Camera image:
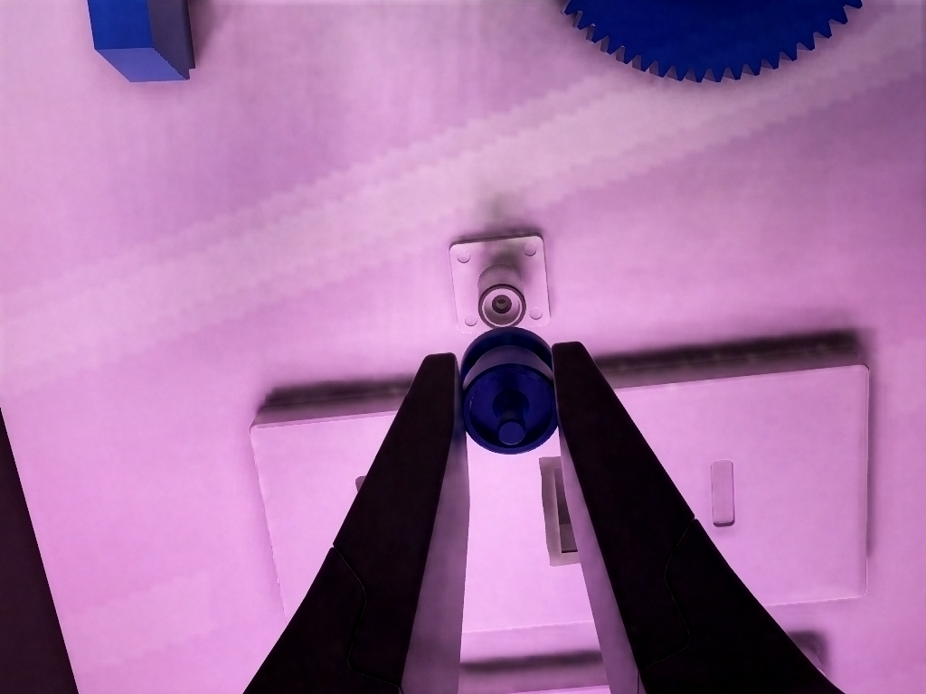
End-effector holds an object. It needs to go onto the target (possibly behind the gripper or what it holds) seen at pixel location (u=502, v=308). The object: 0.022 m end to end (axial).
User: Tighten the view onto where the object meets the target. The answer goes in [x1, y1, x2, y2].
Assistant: [390, 230, 610, 450]
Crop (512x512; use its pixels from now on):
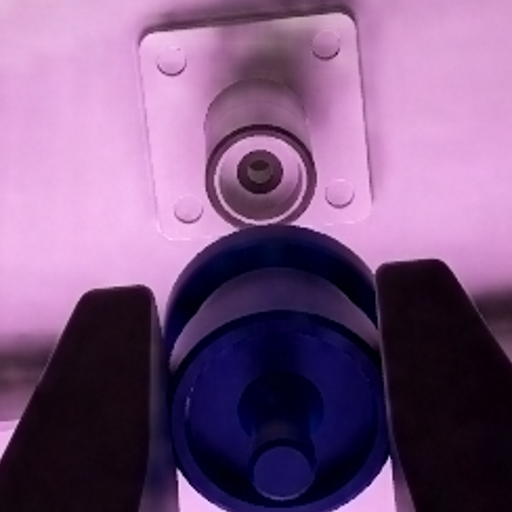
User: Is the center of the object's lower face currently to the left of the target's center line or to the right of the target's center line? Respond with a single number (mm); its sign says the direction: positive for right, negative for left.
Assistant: 0.2
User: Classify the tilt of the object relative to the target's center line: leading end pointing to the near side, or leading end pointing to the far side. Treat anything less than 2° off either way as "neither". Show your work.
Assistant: Leading end at (276, 327)
20 mm back along its center line: (282, 455)
If it were straight, that would be at (287, 448)
The difference has a component of 7.5 px to the far side
At about 16.48 px/mm, that's 7.5 / 16.48 = 0.5 mm
Its back end leans asin(0.5 / 20) = 1° that way, so its leading end points to the near side
Answer: neither
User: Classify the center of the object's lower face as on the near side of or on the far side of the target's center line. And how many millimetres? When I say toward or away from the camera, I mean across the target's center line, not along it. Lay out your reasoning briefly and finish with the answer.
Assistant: Leading end at (276, 327), target at (260, 180)
Gap along the axis ≈ 26.6 mm
Pushed straight on, it lands at (265, 207)
Its miss has a component of 26.8 px to the far side
Scale that way ≈ 12.86 px/mm
Offset = 26.8 / 12.86 = 2.1 mm
Answer: far side, 2.1 mm
